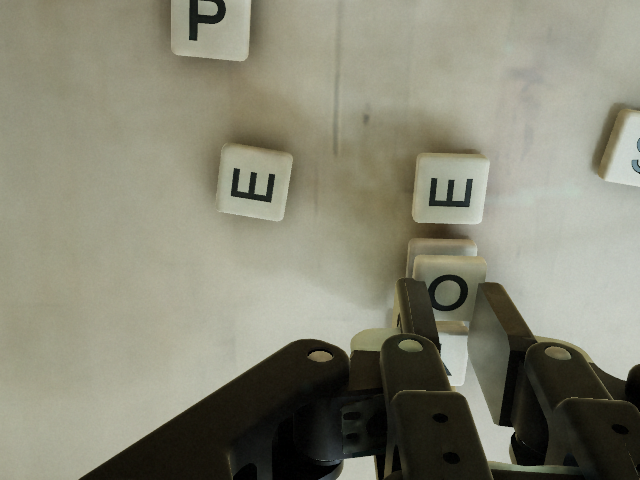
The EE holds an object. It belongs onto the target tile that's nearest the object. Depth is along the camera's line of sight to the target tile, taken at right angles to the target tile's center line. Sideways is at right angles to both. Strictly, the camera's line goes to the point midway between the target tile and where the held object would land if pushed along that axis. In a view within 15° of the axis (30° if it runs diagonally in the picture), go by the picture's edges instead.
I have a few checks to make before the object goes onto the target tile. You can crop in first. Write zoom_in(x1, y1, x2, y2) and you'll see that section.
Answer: zoom_in(350, 200, 500, 350)
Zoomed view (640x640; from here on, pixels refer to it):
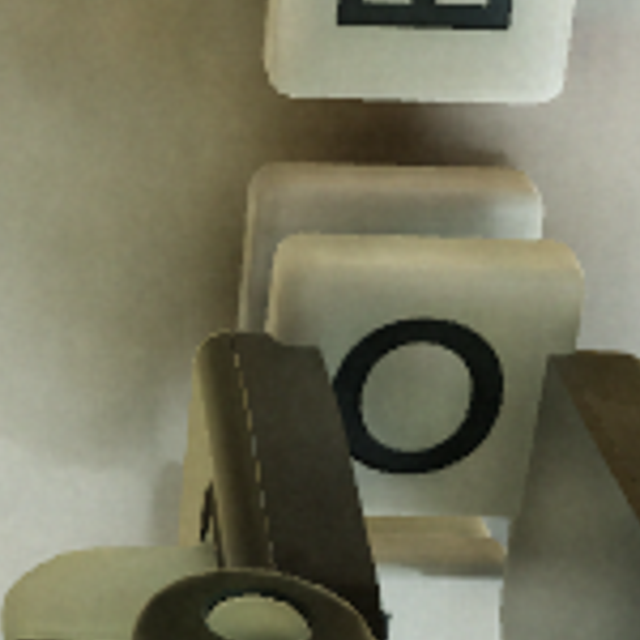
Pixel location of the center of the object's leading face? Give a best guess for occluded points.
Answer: (408, 362)
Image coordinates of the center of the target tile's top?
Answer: (390, 320)
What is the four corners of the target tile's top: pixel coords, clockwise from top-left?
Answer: (257, 184), (551, 192), (516, 450), (235, 443)
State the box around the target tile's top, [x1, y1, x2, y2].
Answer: [235, 184, 551, 450]
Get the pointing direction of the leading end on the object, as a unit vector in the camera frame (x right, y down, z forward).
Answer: [0.00, -0.47, 0.88]
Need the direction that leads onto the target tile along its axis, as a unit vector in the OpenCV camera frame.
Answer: [0.01, -0.39, 0.92]
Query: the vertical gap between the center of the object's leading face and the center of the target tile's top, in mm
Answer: 6 mm
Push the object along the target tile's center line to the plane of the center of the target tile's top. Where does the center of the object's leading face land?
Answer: (391, 320)
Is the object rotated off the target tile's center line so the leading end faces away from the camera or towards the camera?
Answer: towards
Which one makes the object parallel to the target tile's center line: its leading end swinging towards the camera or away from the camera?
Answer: away
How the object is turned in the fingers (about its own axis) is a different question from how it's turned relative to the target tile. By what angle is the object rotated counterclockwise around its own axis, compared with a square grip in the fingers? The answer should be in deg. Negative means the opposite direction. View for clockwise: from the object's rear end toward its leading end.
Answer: 1
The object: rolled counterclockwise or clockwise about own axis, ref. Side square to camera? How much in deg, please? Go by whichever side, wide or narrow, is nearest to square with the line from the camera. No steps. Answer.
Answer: clockwise, 22°
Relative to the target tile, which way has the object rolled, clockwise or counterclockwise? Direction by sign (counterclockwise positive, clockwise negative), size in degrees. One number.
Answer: 0
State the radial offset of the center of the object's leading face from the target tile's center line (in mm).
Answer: 0 mm
